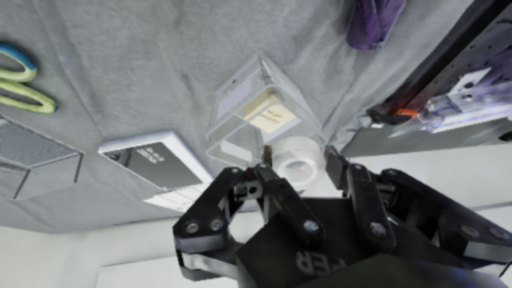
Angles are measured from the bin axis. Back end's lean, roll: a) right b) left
b
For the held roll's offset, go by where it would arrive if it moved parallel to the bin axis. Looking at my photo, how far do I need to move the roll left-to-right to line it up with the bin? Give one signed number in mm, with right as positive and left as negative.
-22.9 mm
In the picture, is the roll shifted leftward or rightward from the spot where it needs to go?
It's shifted rightward.
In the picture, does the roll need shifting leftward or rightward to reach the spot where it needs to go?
It needs shifting leftward.
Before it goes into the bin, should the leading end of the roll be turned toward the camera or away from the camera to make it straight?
toward
